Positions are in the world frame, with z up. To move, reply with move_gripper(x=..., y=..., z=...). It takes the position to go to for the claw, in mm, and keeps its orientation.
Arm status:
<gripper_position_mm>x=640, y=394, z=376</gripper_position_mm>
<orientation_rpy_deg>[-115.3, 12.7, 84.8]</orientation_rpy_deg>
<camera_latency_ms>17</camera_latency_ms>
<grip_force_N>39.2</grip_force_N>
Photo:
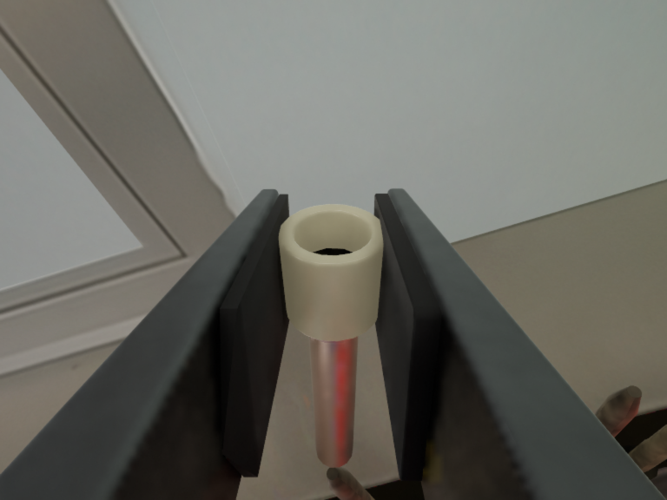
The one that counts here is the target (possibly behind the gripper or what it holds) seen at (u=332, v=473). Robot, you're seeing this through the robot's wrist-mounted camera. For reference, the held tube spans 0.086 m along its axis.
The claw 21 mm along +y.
move_gripper(x=640, y=415, z=376)
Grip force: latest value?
39.2 N
